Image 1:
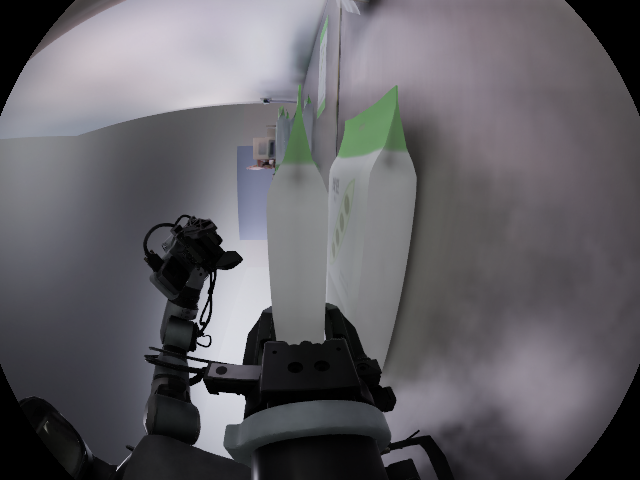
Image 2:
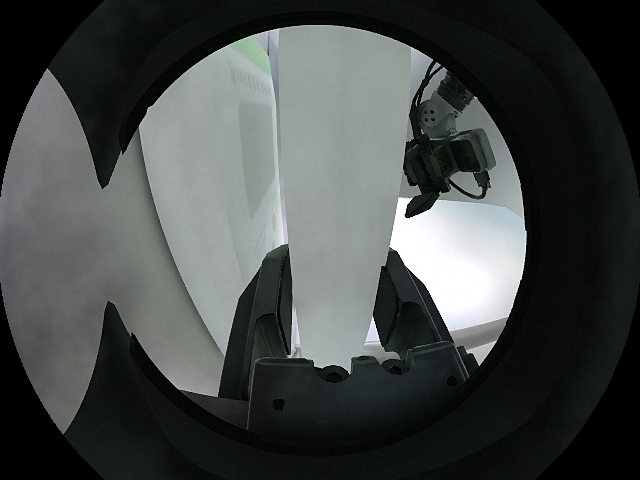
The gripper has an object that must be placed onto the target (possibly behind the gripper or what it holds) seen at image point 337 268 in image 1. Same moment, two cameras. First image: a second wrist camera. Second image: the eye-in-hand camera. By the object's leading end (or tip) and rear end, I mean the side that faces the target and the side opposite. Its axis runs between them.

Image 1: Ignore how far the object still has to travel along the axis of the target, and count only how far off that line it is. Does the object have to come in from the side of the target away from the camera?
No
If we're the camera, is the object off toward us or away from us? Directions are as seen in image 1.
toward us
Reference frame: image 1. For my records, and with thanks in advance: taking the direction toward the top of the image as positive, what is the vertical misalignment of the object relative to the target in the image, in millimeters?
-19.6 mm
